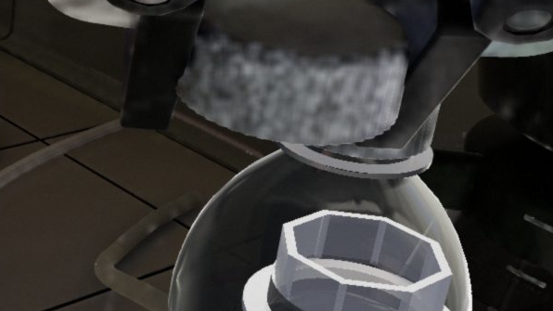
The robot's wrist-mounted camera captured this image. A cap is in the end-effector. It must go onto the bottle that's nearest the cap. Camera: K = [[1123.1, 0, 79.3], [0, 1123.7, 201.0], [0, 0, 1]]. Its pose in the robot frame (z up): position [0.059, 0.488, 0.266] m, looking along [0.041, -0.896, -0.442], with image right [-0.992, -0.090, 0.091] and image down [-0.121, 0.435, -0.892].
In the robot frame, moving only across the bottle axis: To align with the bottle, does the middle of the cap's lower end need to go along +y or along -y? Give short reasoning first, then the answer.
Move right ≈ 15.0 mm, along [-0.98, 0.18, 0.00]
Move to the far side ≈ 4.9 mm, along [-0.18, -0.98, 0.00]
y: 15.0 × 0.18 + 4.9 × -0.98 = -2.1 mm
Answer: -y
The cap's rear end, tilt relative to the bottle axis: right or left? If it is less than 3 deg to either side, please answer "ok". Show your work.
Leading end at [283, 96]
10 mm back along its center line: [297, 25]
If it were straight, that would be at [297, 24]
The difference has a component of 0.5 px right
At about 7.8 px/mm, that's 0.5 / 7.8 = 0.1 mm
Its rear end leans asin(0.1 / 10) = 1° that way, so its leading end points left
Answer: ok
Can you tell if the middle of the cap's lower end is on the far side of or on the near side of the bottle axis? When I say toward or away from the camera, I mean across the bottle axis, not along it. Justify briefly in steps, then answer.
Leading end at [283, 96], bottle at [365, 247]
Gap along the axis ≈ 22.1 mm
Pushed straight on, it lands at [257, 241]
Its miss has a component of 15.3 px to the near side
Scale that way ≈ 3.13 px/mm
Offset = 15.3 / 3.13 = 4.9 mm
Answer: near side
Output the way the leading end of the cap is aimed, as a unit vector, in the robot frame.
[0.00, -0.06, -1.00]
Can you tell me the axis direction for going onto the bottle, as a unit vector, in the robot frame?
[0.00, 0.00, -1.00]
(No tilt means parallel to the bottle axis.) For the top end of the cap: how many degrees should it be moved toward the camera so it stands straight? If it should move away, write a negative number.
-3°
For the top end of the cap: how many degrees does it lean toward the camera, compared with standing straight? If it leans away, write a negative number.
+3°
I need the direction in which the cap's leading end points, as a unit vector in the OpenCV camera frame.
[-0.08, 0.87, 0.49]
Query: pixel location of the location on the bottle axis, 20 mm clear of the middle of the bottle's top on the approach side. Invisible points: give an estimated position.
[395, 119]
